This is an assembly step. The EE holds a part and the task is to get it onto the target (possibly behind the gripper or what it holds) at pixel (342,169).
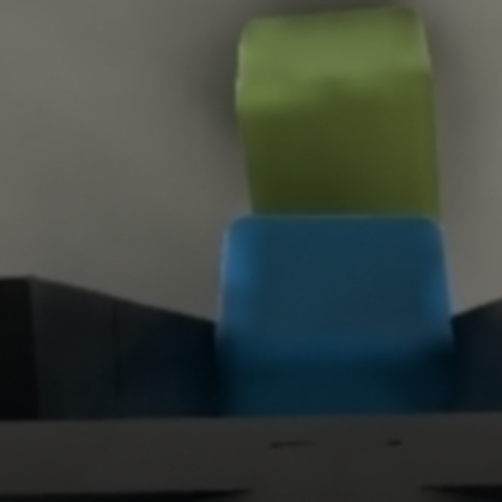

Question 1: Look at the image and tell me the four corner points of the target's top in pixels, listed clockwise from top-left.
[238, 95], [429, 78], [440, 239], [259, 255]

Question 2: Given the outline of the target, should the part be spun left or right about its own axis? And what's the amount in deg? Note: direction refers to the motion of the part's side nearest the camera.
Left, 6°

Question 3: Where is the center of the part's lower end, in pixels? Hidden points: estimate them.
[333, 290]

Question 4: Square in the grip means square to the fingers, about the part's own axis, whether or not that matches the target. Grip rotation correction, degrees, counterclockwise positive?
+2°

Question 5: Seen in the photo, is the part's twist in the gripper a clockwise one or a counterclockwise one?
It's a clockwise twist.

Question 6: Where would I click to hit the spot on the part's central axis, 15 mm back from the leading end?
[334, 368]

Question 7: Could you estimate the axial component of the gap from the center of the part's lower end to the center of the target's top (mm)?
20.7 mm

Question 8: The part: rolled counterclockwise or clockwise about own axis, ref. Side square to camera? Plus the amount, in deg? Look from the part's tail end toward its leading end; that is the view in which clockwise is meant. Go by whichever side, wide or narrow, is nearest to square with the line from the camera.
Clockwise, 1°

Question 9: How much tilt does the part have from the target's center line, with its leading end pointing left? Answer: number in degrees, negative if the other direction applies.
-1

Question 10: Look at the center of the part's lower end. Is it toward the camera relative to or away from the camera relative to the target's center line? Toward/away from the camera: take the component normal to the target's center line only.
Away

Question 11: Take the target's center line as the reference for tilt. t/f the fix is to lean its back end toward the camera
true

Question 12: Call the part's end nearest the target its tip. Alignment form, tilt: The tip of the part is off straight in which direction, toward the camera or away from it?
The tip is off straight by 5° toward the camera.

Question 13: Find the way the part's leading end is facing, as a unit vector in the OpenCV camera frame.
[-0.03, -0.56, 0.83]

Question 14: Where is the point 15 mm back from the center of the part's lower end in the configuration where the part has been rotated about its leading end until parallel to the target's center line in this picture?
[336, 360]

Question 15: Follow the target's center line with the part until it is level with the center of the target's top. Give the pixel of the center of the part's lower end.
[330, 209]

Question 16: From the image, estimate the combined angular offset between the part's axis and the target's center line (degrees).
5°
